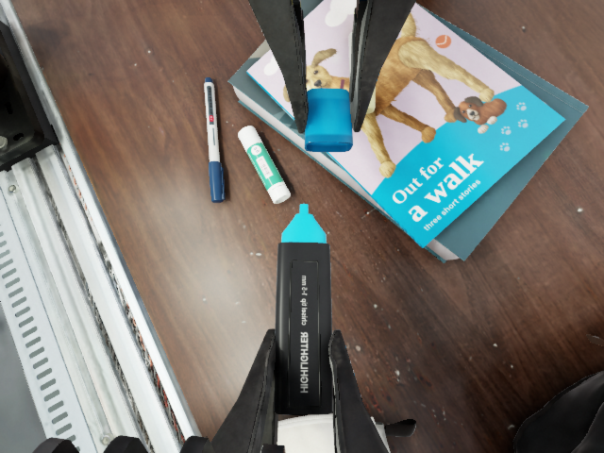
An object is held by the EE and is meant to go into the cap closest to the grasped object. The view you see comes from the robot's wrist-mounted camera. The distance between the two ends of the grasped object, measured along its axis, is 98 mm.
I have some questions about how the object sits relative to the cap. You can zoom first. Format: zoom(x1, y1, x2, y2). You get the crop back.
zoom(240, 140, 380, 280)
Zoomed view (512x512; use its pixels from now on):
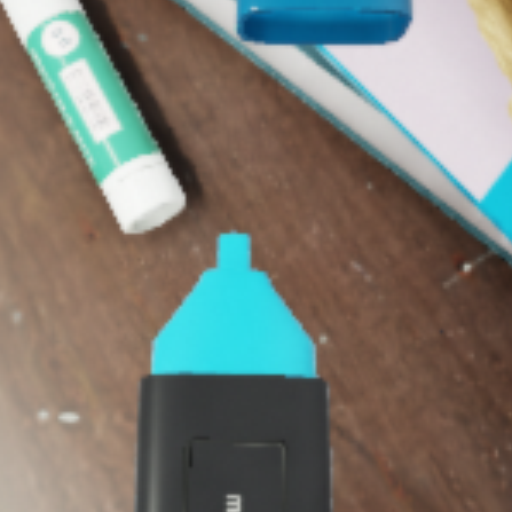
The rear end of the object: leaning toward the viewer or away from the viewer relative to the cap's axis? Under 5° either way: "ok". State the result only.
Toward
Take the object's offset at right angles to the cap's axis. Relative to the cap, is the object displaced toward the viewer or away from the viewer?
Away from the viewer
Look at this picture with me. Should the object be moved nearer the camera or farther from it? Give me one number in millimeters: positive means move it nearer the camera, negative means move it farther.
+2.8 mm
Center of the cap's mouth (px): [323, 27]
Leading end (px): [234, 232]
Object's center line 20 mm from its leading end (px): [233, 354]
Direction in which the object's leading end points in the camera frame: [0.01, -0.92, 0.40]
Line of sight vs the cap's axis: 66°
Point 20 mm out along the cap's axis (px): [326, 153]
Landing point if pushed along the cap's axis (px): [232, 37]
